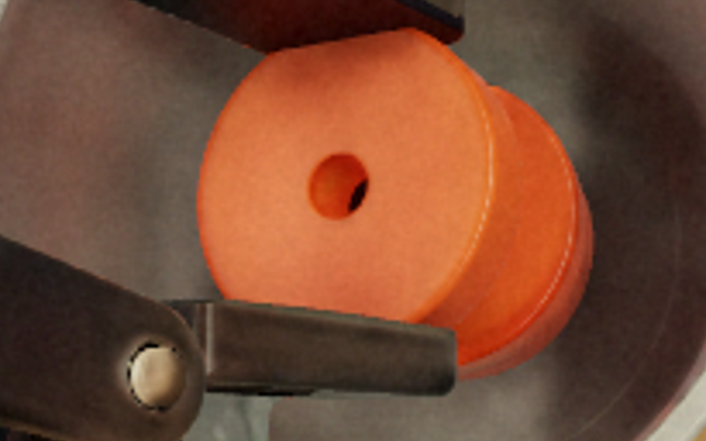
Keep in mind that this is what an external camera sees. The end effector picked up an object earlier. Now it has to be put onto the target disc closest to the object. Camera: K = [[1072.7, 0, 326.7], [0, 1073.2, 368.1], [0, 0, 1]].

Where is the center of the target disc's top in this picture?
(425, 219)

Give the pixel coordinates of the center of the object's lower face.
(373, 203)

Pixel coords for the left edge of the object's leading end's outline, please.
(240, 221)

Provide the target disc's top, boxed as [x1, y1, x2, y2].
[286, 75, 579, 368]

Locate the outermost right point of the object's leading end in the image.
(526, 182)

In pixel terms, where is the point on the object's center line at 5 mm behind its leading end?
(354, 193)

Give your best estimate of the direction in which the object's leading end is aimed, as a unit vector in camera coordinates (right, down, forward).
[0.48, 0.08, 0.88]

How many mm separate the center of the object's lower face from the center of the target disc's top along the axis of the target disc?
9.2 mm

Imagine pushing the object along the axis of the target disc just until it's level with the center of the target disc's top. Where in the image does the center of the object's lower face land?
(394, 221)

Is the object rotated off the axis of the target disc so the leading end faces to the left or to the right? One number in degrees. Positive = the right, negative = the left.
9

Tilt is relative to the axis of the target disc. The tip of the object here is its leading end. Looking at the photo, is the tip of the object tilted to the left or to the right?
To the right.

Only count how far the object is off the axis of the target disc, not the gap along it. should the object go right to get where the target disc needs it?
yes

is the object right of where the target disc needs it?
no

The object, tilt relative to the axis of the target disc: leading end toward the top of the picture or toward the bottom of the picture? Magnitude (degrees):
Up, 1 deg
